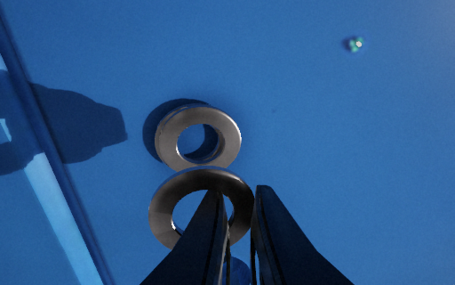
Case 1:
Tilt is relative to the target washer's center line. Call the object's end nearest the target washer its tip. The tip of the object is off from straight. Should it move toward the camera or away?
toward
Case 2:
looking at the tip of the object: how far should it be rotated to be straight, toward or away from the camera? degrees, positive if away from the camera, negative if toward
-4°
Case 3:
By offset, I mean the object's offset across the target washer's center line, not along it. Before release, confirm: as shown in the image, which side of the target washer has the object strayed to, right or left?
Left
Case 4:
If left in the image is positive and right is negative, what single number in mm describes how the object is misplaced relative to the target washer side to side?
+2 mm
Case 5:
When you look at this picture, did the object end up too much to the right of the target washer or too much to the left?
left
